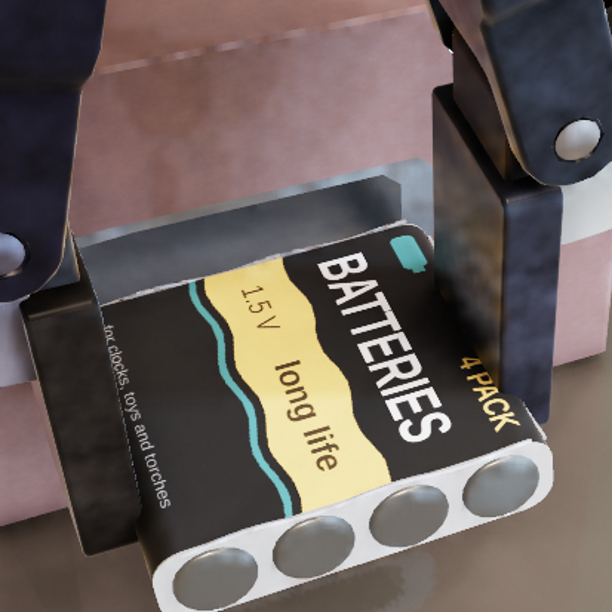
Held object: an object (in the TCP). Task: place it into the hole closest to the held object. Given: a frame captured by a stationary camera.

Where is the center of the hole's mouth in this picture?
(236, 247)
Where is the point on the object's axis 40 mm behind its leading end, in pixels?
(355, 514)
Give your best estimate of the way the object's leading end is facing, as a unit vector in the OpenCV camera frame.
[-0.40, -0.65, 0.65]
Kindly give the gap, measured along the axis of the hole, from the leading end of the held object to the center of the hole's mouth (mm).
9 mm
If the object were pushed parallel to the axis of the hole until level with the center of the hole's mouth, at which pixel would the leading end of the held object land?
(232, 248)
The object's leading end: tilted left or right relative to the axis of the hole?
Right
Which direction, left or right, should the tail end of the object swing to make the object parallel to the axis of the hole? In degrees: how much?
Right, 3°
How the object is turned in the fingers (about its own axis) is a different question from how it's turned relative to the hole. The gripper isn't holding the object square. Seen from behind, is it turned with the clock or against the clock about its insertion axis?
It's turned against the clock.
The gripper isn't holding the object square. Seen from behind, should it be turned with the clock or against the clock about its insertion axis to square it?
It should be turned with the clock.
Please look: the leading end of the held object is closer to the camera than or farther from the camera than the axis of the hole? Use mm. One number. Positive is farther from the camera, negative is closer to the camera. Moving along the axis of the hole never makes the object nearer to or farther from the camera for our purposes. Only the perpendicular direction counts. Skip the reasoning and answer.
0
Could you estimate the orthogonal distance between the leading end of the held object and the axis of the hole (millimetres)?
0 mm
